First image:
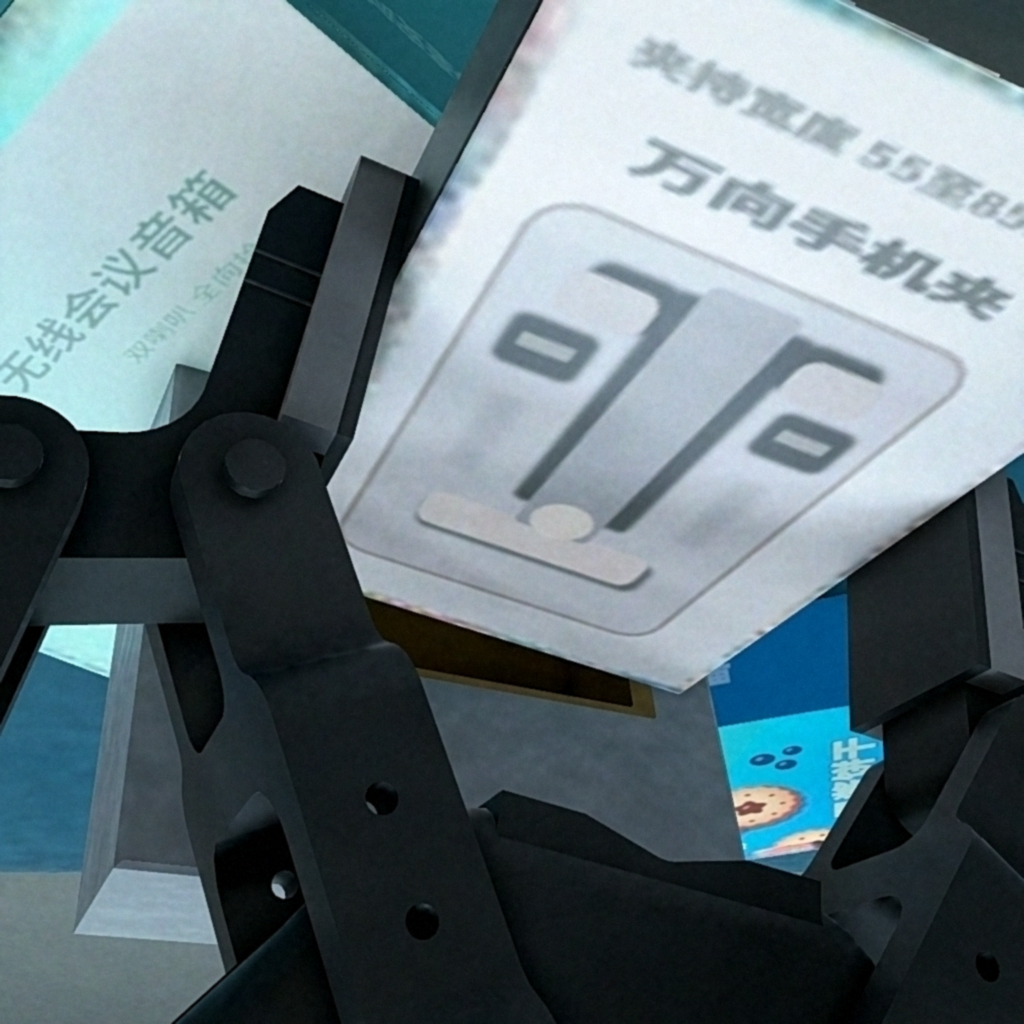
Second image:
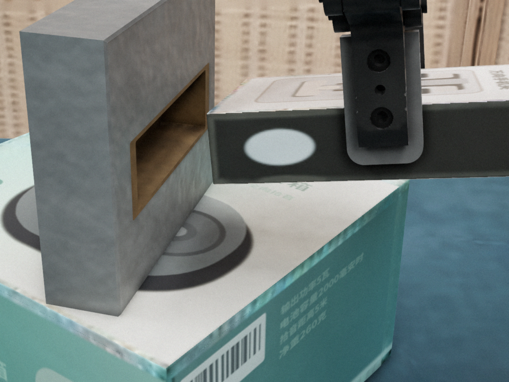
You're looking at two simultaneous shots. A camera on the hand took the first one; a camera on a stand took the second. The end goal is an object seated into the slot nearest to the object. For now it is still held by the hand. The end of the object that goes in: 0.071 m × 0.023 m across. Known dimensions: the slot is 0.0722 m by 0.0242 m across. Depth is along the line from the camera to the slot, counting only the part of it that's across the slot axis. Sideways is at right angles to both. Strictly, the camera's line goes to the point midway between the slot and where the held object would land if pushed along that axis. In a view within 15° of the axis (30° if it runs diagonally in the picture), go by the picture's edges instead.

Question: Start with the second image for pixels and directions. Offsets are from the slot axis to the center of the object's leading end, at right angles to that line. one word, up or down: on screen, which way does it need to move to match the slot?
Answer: down
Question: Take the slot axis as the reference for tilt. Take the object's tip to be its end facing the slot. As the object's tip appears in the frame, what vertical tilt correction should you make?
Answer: Tip tilted up
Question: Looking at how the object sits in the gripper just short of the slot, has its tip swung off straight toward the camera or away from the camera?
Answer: Its tip has swung 2° toward the camera.
